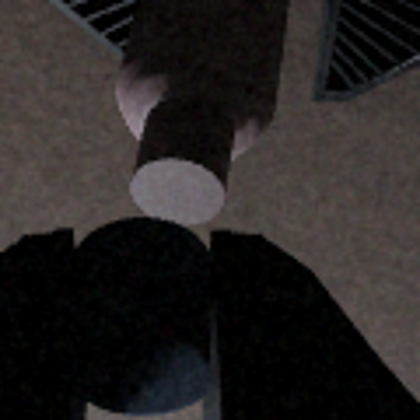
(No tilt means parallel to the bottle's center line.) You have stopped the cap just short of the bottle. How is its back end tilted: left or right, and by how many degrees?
Right, 9.6°

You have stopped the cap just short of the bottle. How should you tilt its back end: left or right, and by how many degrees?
Left, 9.6°

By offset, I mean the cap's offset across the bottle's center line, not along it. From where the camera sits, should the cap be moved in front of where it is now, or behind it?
behind

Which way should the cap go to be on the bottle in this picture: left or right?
right
